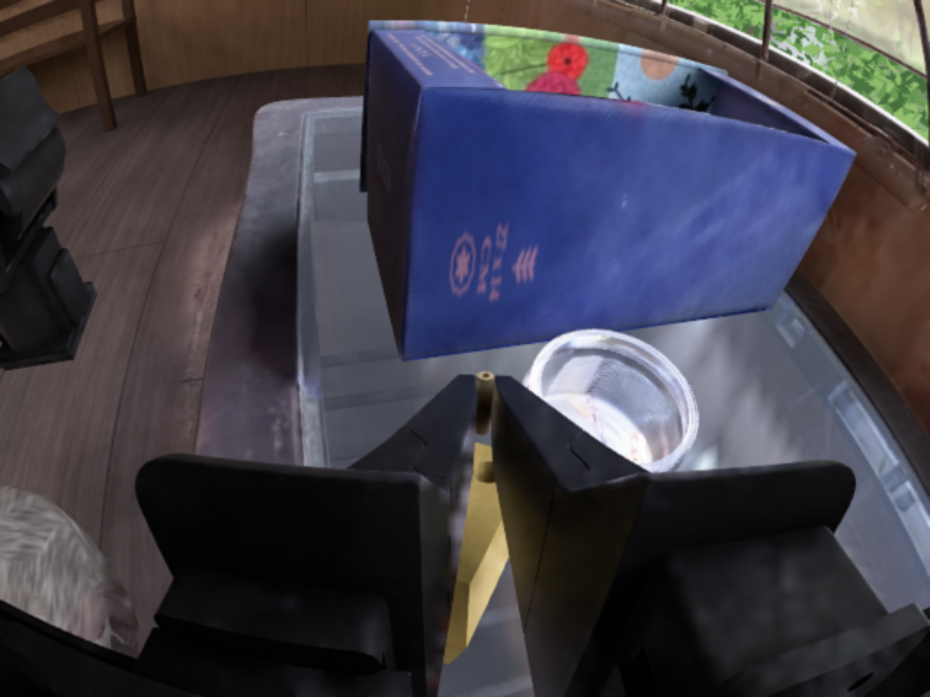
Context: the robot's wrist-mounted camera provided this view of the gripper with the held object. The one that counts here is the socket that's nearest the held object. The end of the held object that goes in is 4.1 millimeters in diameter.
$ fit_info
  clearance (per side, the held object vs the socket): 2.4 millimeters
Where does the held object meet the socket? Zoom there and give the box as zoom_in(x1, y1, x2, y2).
zoom_in(400, 370, 590, 560)
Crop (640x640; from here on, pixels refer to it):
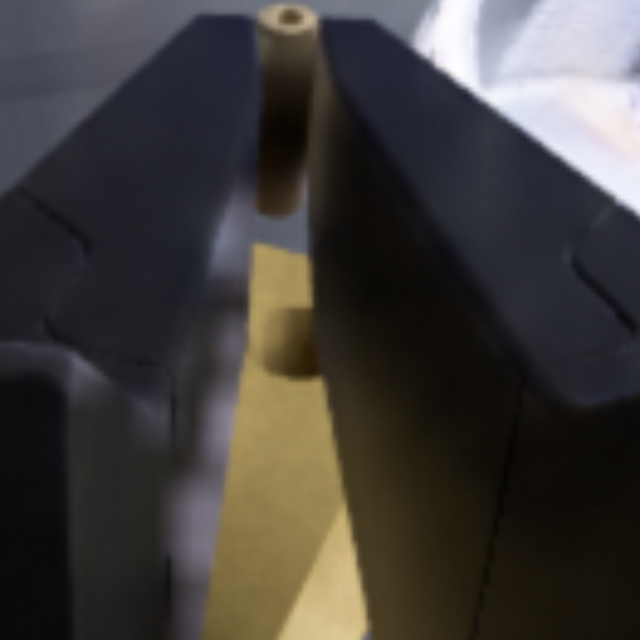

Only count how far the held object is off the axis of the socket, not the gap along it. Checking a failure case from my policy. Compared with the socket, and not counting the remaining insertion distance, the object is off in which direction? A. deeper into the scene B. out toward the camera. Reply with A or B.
B

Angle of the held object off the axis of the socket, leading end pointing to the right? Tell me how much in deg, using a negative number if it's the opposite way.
-1
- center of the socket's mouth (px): [299, 342]
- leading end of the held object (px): [275, 202]
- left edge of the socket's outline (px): [243, 338]
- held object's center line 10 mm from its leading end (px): [283, 86]
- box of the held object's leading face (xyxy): [246, 185, 304, 220]
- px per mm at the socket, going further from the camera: 8.0
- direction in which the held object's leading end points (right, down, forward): [-0.04, 0.89, 0.46]
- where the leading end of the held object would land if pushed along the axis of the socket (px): [265, 388]
